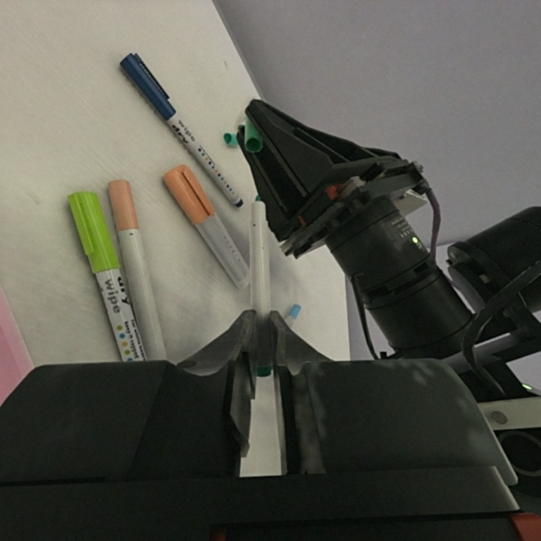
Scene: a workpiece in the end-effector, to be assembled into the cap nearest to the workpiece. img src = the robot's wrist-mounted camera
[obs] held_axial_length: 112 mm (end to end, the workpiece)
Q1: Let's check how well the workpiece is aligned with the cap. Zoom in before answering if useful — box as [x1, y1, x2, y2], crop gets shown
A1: [160, 90, 340, 270]
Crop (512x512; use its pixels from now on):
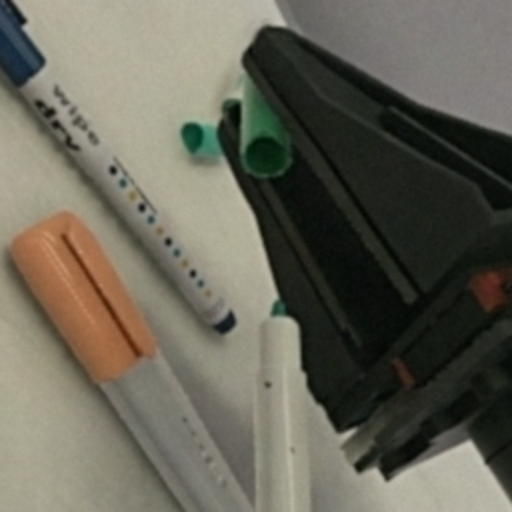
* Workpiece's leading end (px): (277, 300)
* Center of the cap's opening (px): (265, 156)
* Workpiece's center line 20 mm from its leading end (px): (279, 381)
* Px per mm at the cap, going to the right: 4.2
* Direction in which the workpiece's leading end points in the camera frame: [-0.04, -0.98, 0.18]
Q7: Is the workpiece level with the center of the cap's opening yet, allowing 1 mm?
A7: No
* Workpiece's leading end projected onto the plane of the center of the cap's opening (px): (276, 196)
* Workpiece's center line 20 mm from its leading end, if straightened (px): (278, 369)
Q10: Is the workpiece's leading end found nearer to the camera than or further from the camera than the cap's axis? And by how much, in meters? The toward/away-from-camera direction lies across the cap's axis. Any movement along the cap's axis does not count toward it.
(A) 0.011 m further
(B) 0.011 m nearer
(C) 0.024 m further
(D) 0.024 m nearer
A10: A
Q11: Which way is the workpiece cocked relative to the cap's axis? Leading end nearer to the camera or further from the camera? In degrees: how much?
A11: 16 degrees nearer
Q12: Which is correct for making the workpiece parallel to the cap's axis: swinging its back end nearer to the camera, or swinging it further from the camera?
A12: Nearer
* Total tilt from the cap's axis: 16 degrees
